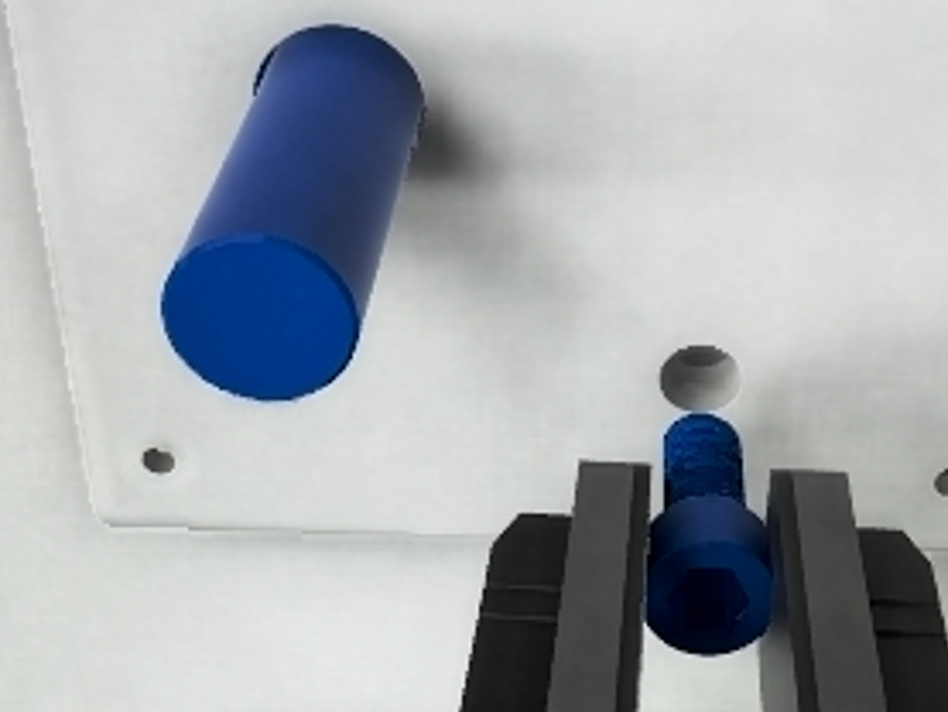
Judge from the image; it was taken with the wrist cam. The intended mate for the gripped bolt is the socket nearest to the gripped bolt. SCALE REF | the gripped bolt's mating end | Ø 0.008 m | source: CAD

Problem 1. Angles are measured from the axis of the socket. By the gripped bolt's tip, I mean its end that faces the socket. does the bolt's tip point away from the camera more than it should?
yes
